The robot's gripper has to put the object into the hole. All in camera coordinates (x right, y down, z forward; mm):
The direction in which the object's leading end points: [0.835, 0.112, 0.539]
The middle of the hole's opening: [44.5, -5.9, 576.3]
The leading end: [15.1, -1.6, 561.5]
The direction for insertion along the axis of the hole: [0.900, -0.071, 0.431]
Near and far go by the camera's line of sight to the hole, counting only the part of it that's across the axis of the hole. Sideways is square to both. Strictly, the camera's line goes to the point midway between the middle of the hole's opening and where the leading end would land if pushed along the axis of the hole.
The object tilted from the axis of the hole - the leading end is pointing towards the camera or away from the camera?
Away
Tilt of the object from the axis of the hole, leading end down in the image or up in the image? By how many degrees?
Down, 10 degrees
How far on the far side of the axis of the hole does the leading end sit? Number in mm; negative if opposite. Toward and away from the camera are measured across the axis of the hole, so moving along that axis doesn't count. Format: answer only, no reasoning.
-0.5
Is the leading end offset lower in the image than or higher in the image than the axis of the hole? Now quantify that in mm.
Lower, 1.9 mm
